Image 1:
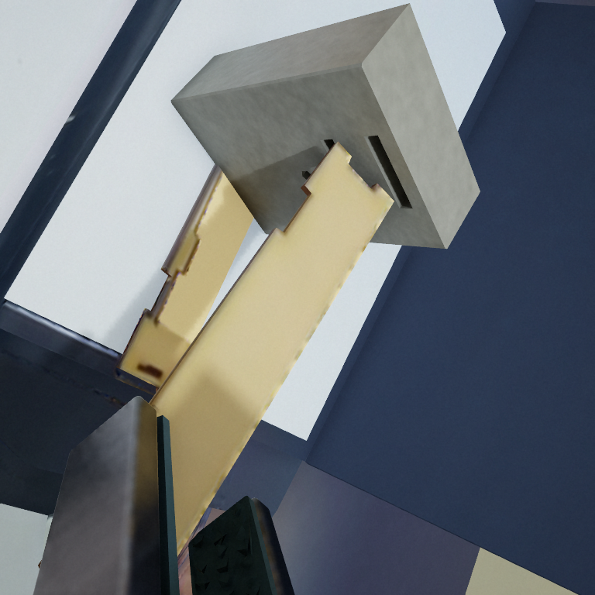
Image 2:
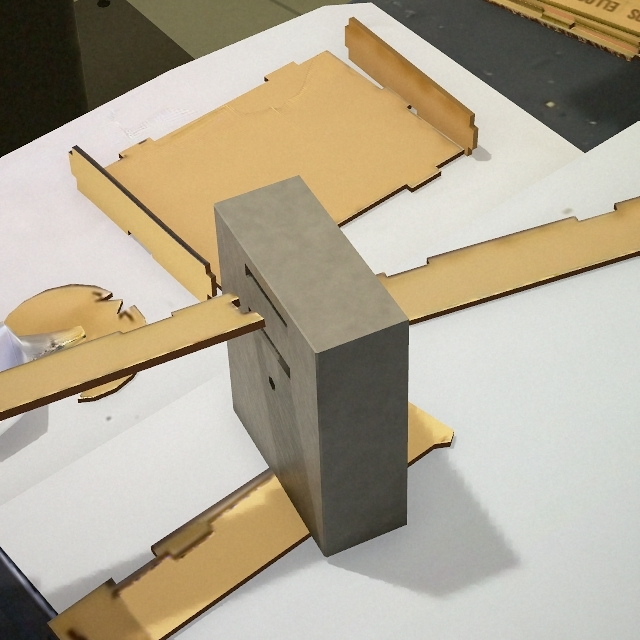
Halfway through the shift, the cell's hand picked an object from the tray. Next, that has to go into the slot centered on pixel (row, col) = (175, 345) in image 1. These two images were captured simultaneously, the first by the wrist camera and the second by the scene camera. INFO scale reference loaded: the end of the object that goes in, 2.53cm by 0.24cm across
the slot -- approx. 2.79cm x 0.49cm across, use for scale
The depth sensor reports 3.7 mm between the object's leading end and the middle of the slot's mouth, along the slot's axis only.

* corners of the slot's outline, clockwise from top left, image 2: x=248, y=305, x=289, y=368, x=290, y=380, x=249, y=318
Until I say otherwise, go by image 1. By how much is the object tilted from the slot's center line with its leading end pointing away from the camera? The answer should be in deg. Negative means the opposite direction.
1
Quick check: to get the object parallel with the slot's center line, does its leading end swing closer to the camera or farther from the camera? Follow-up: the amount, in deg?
closer, 1°
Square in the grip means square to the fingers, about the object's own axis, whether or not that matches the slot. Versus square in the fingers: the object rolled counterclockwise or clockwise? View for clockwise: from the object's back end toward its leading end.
counterclockwise
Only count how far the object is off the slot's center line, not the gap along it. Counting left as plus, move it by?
4.3 mm
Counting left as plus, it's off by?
-4.3 mm
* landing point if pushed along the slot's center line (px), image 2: x=261, y=304
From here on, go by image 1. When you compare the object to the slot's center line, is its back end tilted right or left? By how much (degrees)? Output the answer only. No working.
right, 1°
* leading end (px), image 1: x=364, y=172
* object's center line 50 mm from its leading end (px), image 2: x=80, y=367
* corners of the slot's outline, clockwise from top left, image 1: x=320, y=140, x=332, y=139, x=369, y=207, x=357, y=207
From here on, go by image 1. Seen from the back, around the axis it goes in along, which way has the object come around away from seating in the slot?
Counterclockwise
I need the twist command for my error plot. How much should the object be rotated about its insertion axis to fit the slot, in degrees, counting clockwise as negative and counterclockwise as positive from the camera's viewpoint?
-22°
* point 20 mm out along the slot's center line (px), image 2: x=203, y=366
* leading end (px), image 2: x=249, y=308
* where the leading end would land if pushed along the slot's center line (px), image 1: x=370, y=164
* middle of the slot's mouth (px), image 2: x=269, y=342
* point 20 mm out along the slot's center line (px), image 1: x=313, y=219
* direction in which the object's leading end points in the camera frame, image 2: [0.90, -0.32, 0.31]
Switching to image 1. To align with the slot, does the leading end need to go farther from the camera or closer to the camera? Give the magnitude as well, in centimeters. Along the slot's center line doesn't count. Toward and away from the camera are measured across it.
farther, 1.16 cm
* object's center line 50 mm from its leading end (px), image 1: x=277, y=302
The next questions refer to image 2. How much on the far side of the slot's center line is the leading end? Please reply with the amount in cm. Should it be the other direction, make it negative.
-0.59
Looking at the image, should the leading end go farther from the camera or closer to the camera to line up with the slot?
farther
